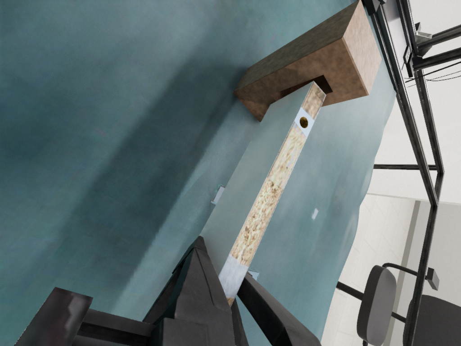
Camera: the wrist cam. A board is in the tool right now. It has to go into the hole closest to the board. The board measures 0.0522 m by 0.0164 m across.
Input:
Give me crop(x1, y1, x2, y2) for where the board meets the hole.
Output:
crop(120, 40, 380, 300)
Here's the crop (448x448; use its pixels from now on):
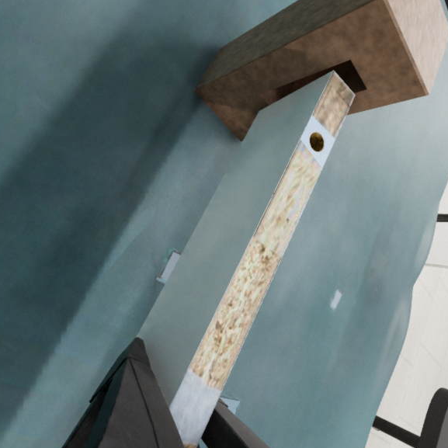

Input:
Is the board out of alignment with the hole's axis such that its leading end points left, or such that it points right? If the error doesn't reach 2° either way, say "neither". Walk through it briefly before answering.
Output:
Leading end at (301, 104)
50 mm back along its center line: (262, 182)
If it were straight, that would be at (263, 181)
The difference has a component of 0.6 px left
At about 2.11 px/mm, that's 0.6 / 2.11 = 0.3 mm
Its tail end leans asin(0.3 / 50) = 0° that way
Answer: neither

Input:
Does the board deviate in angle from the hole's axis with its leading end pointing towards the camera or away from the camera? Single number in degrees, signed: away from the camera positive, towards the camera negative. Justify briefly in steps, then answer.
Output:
Leading end at (301, 104)
50 mm back along its center line: (262, 182)
If it were straight, that would be at (263, 181)
The difference has a component of 0.8 px away from the camera
At about 1.03 px/mm, that's 0.8 / 1.03 = 0.8 mm
Its tail end leans asin(0.8 / 50) = 1° that way, so its leading end points towards the camera
Answer: -1

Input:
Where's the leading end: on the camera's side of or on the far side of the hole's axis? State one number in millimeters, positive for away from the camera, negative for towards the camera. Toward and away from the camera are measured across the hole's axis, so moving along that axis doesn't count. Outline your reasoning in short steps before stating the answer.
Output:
Leading end at (301, 104), hole at (308, 92)
Gap along the axis ≈ 6.9 mm
Pushed straight in, it lands at (306, 94)
Its miss has a component of 2.8 px away from the camera
Scale that way ≈ 1.48 px/mm
Offset = 2.8 / 1.48 = 1.9 mm
Answer: 1.9

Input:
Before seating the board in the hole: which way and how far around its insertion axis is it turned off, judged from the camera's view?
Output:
counterclockwise 9°

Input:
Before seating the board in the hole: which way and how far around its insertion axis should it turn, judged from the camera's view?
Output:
clockwise 9°

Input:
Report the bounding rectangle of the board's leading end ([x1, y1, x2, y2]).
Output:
[259, 69, 355, 129]

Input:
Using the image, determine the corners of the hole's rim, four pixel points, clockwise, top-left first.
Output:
(260, 94), (350, 59), (367, 89), (277, 116)

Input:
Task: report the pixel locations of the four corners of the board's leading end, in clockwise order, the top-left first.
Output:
(259, 111), (333, 69), (355, 95), (278, 129)

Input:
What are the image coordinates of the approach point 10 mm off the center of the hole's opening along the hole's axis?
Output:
(301, 106)
